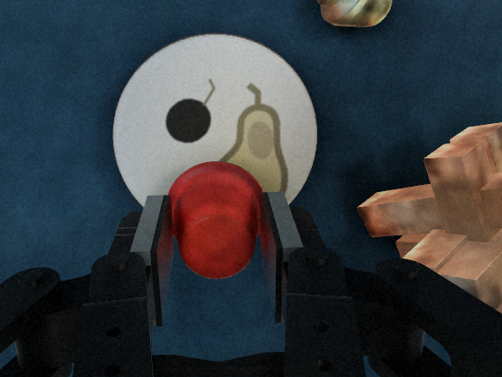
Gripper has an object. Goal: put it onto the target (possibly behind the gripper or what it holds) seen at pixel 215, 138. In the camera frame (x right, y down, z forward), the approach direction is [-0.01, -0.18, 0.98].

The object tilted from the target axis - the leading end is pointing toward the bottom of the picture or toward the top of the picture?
up

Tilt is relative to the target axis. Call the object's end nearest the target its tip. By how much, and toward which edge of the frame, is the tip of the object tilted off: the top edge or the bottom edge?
9.5° toward the top edge

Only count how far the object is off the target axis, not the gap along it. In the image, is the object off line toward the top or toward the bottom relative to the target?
Toward the bottom

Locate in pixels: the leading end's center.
(216, 208)

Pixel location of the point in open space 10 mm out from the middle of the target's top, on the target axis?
(216, 143)

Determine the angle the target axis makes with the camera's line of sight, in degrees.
7.9°

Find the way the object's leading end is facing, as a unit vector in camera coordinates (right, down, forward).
[0.00, -0.34, 0.94]

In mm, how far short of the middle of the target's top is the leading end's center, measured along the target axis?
Unclear from nearly end-on: about 0 to 17 mm. A side view would help.

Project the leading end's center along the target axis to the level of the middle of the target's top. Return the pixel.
(215, 200)
